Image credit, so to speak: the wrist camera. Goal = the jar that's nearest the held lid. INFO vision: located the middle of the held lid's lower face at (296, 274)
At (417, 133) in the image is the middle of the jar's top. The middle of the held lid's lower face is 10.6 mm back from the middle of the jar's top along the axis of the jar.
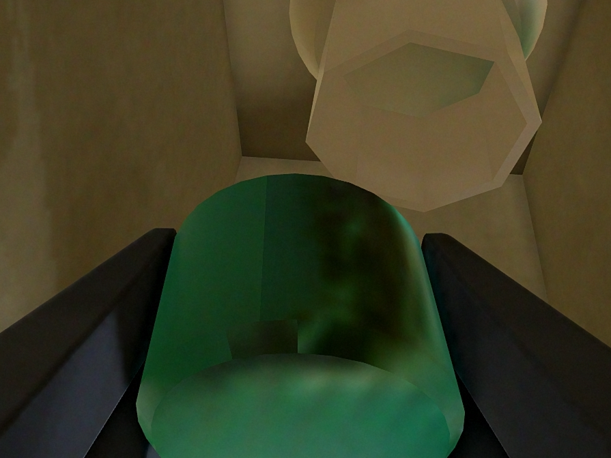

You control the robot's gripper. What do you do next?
Swing the held lid's rear end 7 deg to the left and 8 deg further from the camera, pivoting on its leading end. Shift the held lid 13 mm to the right and 15 mm nearer to the camera. Then slide it straight on.
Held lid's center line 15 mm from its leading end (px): (295, 374)
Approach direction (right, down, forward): [0.15, -0.71, 0.69]
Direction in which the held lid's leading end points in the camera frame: [0.04, -0.60, 0.80]
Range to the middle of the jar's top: 7.0 cm
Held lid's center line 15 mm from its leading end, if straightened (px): (279, 384)
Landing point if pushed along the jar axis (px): (306, 213)
